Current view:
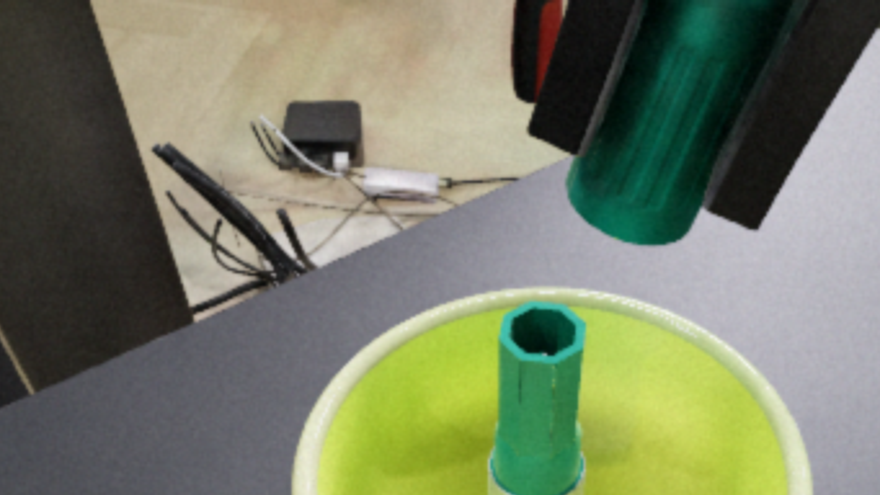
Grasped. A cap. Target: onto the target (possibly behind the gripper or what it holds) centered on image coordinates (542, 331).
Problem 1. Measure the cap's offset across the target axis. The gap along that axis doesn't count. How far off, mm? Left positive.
-10.2 mm
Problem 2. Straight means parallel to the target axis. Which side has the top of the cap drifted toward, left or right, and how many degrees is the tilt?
Right, 14°
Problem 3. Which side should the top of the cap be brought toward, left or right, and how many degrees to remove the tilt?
Left, 14°
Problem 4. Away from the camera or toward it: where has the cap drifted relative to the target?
Away from it
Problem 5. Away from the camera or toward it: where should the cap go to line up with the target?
Toward it
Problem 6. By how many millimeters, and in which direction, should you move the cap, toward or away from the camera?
1.3 mm toward the camera
